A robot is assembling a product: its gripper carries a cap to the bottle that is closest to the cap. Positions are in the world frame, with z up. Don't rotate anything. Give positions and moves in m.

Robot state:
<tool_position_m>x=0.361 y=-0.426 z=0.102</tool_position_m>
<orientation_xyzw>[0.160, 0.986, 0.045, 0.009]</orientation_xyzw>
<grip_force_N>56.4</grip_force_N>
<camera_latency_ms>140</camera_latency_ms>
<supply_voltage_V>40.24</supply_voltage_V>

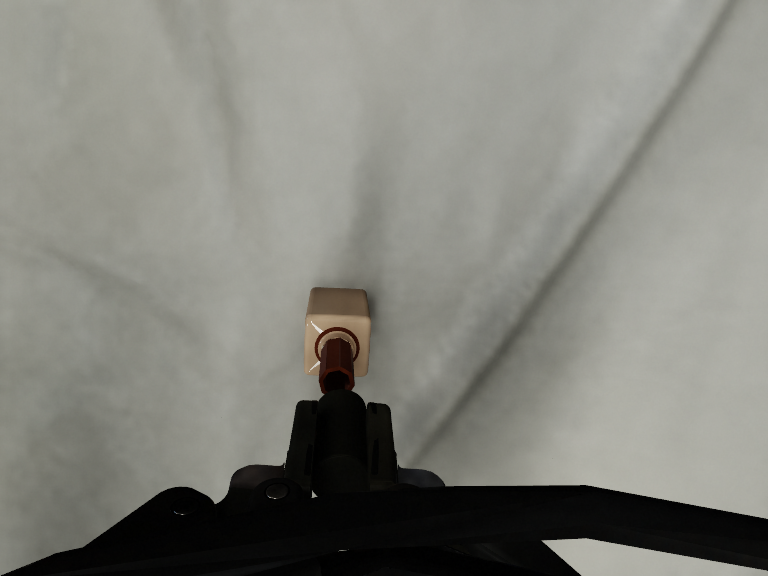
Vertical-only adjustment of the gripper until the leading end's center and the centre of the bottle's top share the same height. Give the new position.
x=0.361 y=-0.426 z=0.091

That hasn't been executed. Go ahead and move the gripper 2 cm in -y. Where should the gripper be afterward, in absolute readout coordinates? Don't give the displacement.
x=0.361 y=-0.446 z=0.102
